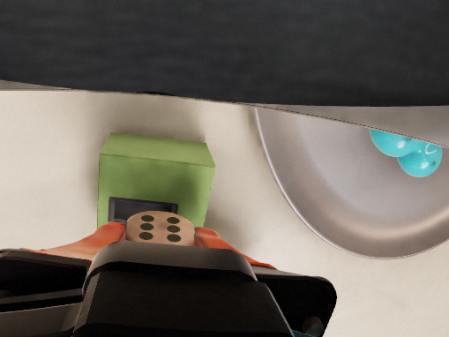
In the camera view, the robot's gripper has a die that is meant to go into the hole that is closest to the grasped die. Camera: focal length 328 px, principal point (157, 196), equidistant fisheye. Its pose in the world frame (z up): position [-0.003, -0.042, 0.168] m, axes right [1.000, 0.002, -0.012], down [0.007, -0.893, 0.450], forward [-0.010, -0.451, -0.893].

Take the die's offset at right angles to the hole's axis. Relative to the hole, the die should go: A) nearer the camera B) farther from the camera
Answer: B

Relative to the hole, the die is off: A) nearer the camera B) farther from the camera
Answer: A

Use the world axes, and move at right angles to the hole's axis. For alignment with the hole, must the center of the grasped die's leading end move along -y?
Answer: yes

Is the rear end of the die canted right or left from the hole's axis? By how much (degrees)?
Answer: 1° left

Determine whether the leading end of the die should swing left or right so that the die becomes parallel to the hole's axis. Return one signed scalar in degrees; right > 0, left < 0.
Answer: -1

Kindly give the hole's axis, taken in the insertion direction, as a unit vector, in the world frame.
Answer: [0.00, 0.00, -1.00]

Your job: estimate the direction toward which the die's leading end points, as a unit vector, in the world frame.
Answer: [0.01, 0.01, -1.00]

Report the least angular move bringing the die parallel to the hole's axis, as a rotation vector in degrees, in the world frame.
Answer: [-1, 1, 0]

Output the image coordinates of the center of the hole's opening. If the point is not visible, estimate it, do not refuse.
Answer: (140, 230)

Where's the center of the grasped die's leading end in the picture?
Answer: (158, 237)

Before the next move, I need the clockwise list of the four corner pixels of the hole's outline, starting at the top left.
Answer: (111, 199), (175, 205), (167, 258), (109, 252)

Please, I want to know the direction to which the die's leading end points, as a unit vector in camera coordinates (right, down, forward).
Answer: [0.02, -0.46, 0.89]

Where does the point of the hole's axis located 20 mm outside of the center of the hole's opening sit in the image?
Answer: (138, 255)

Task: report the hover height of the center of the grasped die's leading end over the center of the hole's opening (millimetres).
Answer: 10.6

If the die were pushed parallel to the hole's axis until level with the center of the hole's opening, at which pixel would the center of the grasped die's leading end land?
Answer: (158, 225)
